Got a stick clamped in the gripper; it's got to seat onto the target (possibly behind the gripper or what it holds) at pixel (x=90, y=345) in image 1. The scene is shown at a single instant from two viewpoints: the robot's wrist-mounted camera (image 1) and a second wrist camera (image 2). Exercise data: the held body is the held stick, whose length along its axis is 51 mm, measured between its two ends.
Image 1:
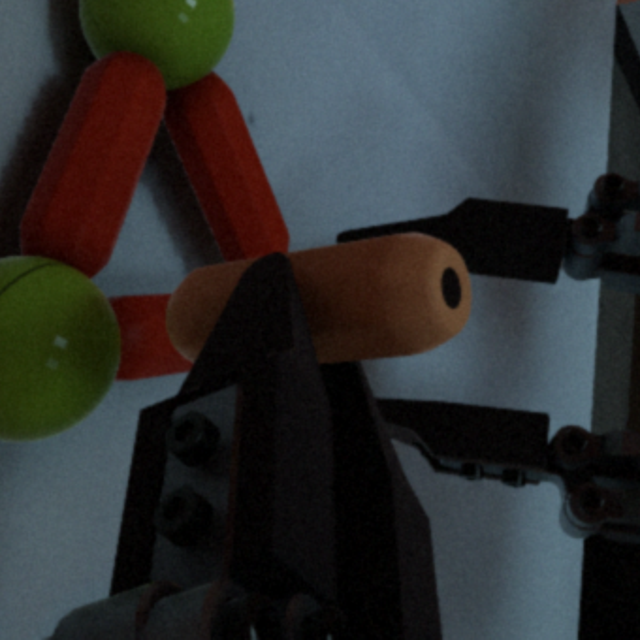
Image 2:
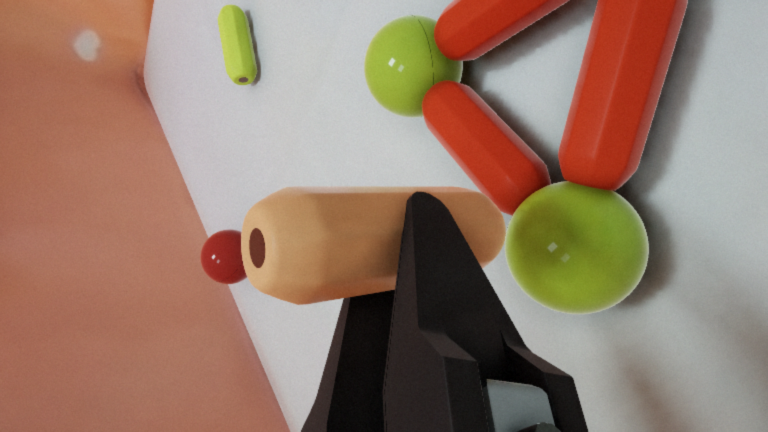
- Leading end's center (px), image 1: (190, 321)
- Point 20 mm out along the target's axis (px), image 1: (174, 341)
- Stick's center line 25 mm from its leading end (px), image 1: (307, 306)
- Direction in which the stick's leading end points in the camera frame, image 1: [-0.84, 0.13, 0.54]
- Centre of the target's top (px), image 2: (536, 252)
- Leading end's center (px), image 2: (482, 229)
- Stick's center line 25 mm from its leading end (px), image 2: (391, 237)
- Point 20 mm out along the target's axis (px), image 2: (484, 260)
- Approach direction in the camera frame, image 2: [0.76, -0.03, 0.65]
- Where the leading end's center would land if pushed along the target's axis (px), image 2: (531, 225)
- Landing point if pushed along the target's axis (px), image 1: (113, 325)
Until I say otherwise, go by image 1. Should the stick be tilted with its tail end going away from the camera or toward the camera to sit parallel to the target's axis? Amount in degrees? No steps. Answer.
1.4° away
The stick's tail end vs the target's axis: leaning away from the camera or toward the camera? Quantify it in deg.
1.4° toward
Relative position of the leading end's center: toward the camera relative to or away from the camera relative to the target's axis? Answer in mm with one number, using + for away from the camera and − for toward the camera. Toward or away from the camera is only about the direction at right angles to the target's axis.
5.6
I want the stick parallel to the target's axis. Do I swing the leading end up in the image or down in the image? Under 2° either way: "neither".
Up
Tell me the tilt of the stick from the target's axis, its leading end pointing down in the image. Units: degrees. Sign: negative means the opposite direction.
2.8
